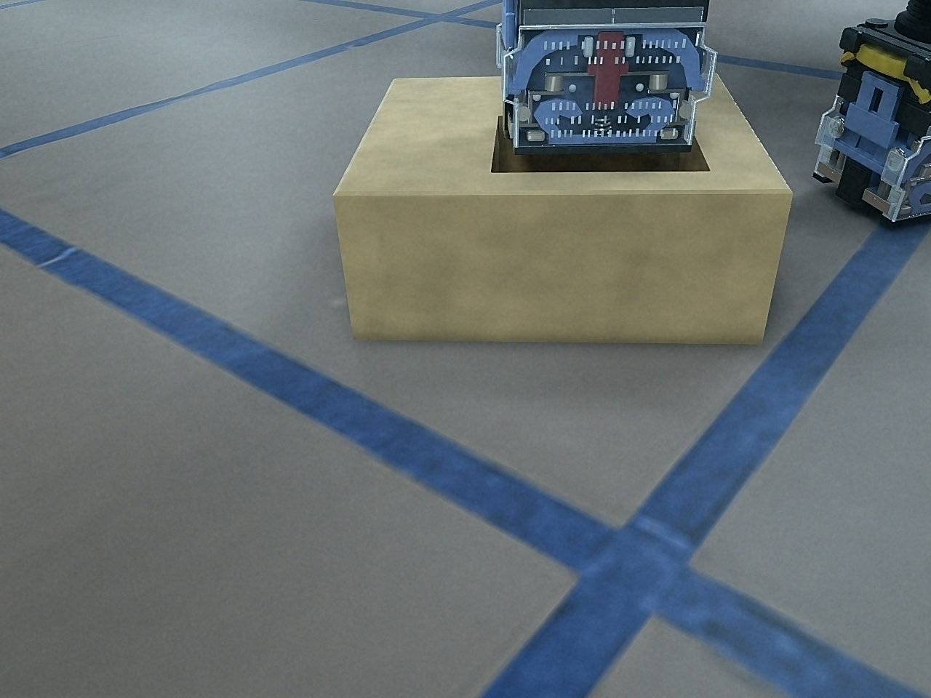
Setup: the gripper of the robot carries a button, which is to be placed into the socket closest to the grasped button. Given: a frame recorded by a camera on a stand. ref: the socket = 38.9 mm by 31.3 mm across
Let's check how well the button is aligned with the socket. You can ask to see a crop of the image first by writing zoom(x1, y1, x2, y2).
zoom(350, 0, 830, 480)
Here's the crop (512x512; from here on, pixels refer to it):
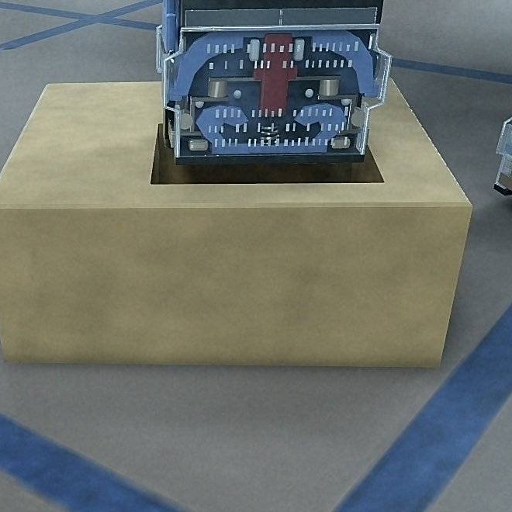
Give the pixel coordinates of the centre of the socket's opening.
(261, 150)
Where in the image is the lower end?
(257, 140)
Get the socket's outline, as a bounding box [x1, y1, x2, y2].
[150, 120, 384, 184]
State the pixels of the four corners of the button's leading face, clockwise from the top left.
(160, 120), (334, 117), (371, 163), (167, 166)
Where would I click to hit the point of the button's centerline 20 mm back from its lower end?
(265, 22)
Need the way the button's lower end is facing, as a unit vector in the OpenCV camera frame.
[0.01, 0.85, 0.53]
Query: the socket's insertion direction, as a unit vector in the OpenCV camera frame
[0.04, 0.82, 0.57]
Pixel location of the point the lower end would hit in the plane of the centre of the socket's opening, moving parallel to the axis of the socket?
(257, 150)
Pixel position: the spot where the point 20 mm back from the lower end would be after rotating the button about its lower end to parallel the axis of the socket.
(263, 23)
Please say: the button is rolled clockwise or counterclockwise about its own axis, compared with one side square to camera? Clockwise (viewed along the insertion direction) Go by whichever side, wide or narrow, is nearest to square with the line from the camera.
counterclockwise
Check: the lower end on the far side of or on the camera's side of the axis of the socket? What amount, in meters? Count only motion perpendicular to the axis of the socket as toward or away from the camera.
0.000 m
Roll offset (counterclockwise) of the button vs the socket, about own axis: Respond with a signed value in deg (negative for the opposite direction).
+5
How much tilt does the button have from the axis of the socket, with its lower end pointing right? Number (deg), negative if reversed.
-1
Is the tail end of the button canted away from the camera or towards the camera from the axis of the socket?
away
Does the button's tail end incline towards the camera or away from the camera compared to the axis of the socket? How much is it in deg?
away, 3 degrees
